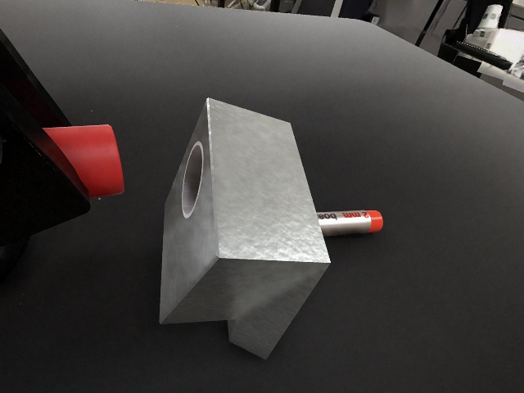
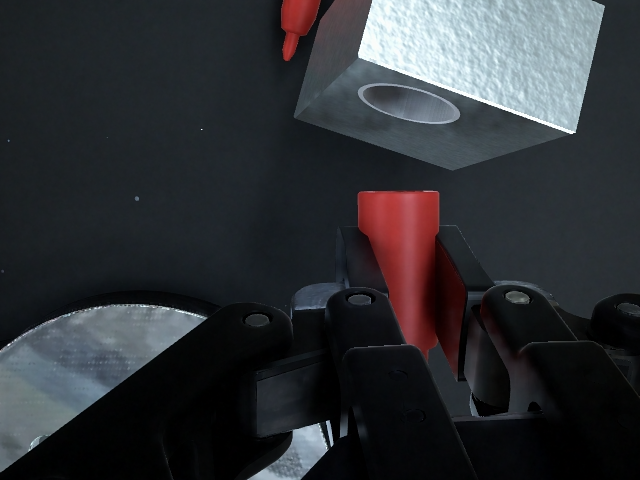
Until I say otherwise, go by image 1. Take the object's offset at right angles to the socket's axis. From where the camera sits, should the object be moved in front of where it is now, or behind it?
behind

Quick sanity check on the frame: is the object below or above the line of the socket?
Above

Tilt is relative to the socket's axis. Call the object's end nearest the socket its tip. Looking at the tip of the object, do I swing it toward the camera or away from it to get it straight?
Toward

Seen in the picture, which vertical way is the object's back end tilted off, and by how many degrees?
Down, 18°
